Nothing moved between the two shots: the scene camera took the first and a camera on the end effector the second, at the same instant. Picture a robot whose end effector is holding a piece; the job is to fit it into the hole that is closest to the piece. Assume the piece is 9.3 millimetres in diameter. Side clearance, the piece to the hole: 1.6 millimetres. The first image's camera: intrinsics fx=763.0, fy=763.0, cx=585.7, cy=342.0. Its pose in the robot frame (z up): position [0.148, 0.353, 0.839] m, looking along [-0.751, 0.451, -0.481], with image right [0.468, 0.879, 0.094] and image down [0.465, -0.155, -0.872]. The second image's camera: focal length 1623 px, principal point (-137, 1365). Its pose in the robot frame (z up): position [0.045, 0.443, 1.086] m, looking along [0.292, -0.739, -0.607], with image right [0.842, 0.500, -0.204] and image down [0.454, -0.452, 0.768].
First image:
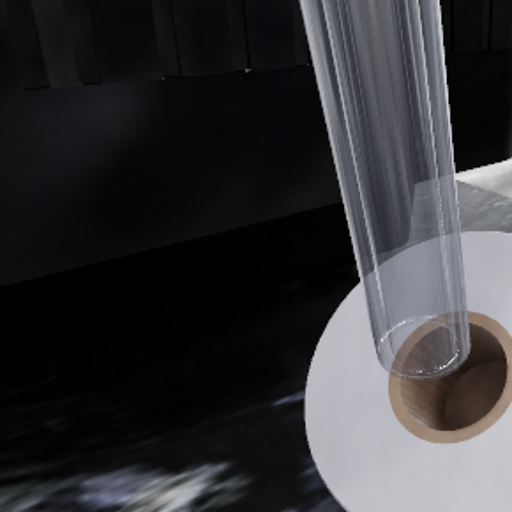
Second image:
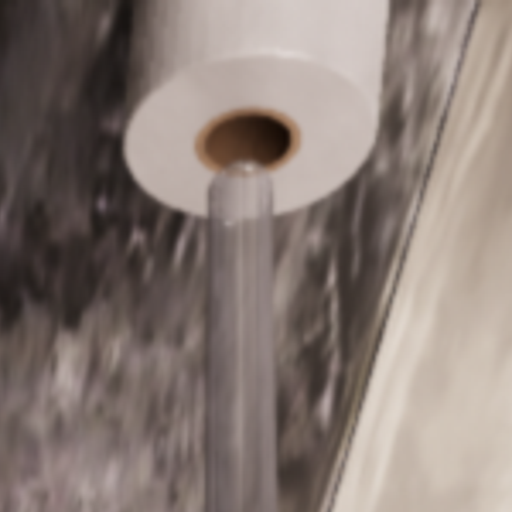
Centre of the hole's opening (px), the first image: (453, 375)
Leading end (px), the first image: (423, 347)
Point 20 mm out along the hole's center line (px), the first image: (364, 301)
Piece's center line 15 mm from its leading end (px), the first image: (405, 226)
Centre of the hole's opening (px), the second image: (247, 143)
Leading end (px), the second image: (239, 193)
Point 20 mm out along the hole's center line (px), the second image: (235, 287)
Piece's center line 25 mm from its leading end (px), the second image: (240, 307)
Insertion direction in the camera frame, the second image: [0.07, -0.99, -0.09]
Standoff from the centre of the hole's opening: 7 mm
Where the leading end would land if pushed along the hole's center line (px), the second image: (244, 141)
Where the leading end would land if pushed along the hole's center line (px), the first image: (450, 369)
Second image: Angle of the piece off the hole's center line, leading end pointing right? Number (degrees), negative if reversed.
-3.2
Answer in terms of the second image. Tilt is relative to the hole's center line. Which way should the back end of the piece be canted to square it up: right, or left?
It should be canted left.
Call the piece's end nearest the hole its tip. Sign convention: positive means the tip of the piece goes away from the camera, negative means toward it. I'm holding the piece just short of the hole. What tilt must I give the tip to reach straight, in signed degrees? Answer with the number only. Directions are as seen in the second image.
-27.4
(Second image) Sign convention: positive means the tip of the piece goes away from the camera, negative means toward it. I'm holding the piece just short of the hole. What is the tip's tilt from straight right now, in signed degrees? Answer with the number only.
27.4
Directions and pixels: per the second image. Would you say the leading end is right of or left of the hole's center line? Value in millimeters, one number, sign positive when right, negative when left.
-1
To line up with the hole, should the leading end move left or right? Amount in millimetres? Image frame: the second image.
Right, 1 mm
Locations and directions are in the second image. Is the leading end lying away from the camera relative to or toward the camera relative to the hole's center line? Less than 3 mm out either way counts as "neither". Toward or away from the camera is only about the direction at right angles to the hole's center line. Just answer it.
neither
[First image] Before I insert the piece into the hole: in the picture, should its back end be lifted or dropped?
Dropped
